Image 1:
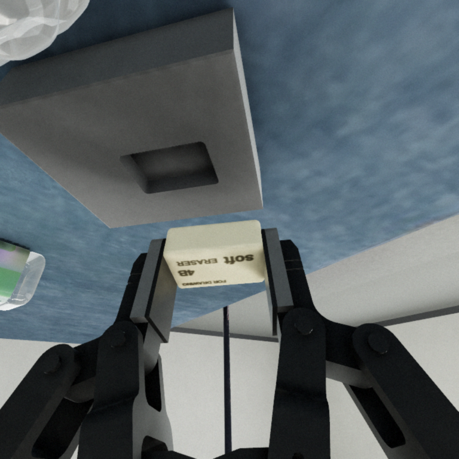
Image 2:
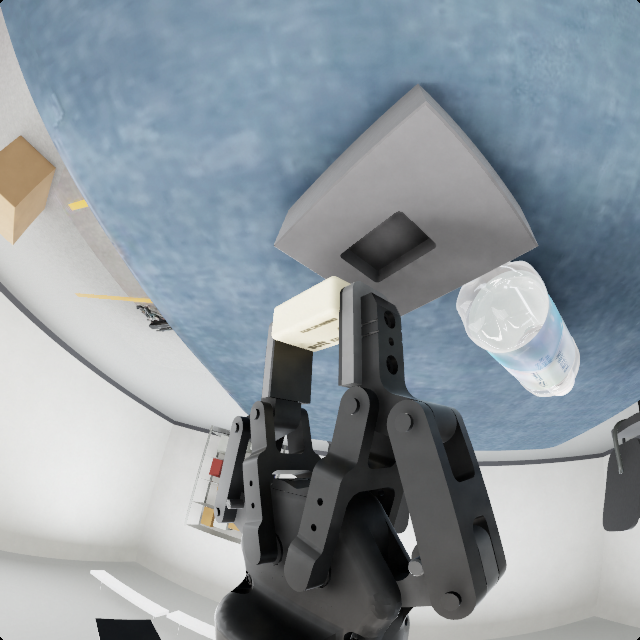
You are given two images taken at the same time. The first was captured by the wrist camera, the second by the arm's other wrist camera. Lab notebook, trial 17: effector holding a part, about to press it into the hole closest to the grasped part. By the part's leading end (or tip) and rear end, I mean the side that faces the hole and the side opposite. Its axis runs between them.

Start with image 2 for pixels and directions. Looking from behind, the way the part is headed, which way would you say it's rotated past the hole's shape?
Clockwise.

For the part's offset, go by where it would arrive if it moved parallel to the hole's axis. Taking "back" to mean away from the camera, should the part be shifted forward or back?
forward

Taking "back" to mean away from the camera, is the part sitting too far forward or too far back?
too far back

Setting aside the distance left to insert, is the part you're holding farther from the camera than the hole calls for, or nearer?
Farther

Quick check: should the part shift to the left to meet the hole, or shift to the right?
It should shift to the right.

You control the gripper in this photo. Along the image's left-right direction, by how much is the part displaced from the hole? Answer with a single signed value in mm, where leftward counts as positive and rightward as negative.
+26 mm

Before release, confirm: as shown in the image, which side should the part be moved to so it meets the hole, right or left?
Right

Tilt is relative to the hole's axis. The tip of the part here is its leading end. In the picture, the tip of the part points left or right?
left

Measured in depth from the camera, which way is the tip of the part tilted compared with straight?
Toward the camera

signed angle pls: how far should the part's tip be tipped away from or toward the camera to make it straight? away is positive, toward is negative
+11°

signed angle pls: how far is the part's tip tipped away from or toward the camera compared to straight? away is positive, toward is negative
-11°
